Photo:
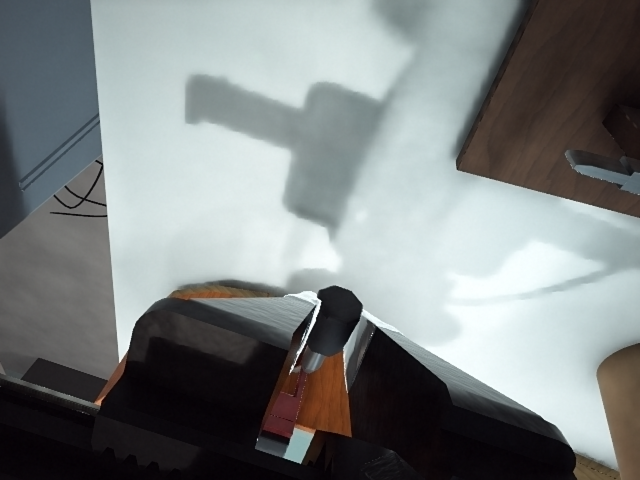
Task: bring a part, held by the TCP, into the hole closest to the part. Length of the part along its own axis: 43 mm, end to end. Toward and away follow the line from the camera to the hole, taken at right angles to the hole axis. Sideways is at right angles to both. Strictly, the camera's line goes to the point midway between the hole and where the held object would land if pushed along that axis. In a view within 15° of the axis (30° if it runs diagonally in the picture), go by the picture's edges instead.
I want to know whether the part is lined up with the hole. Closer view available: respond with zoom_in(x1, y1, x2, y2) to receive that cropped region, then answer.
zoom_in(220, 310, 390, 480)
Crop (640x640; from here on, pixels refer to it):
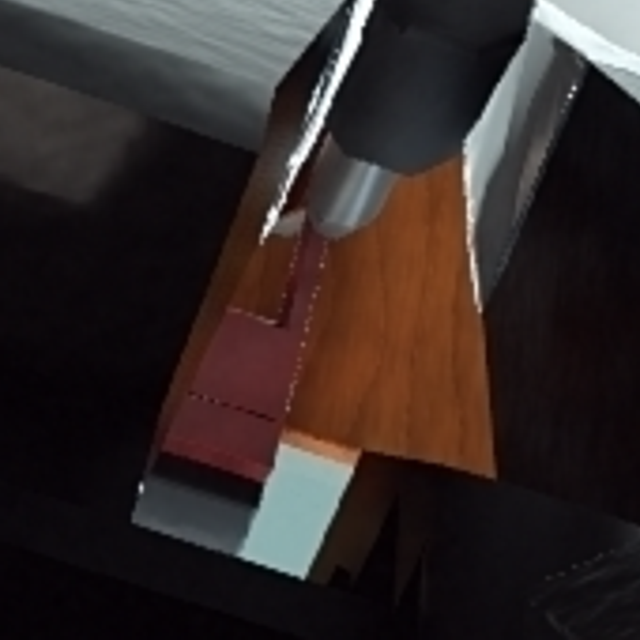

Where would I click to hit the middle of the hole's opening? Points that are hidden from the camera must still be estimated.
(265, 212)

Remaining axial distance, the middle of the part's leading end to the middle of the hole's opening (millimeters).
9 mm

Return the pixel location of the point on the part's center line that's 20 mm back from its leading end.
(384, 112)

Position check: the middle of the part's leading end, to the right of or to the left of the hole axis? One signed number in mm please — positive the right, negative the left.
7

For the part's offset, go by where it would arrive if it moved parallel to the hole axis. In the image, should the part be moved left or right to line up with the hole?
Left

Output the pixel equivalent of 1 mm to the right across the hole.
8.6

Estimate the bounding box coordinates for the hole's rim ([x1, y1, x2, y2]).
[194, 111, 329, 323]

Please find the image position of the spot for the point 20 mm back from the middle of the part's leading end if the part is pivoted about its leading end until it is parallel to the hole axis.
(378, 121)

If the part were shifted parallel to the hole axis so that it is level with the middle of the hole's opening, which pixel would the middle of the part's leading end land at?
(312, 256)

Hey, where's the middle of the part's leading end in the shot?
(331, 217)

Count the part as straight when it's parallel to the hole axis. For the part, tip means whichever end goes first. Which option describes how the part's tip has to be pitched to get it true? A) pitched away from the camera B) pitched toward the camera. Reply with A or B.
A

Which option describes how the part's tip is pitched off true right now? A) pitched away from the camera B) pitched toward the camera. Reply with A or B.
B

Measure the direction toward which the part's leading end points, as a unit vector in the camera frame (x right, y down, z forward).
[-0.29, 0.73, 0.62]

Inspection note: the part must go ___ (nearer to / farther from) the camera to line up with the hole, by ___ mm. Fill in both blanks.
Farther from, 3 mm

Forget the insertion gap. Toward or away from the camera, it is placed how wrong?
Too much toward the camera

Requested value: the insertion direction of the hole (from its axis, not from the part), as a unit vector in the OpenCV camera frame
[-0.26, 0.70, 0.66]
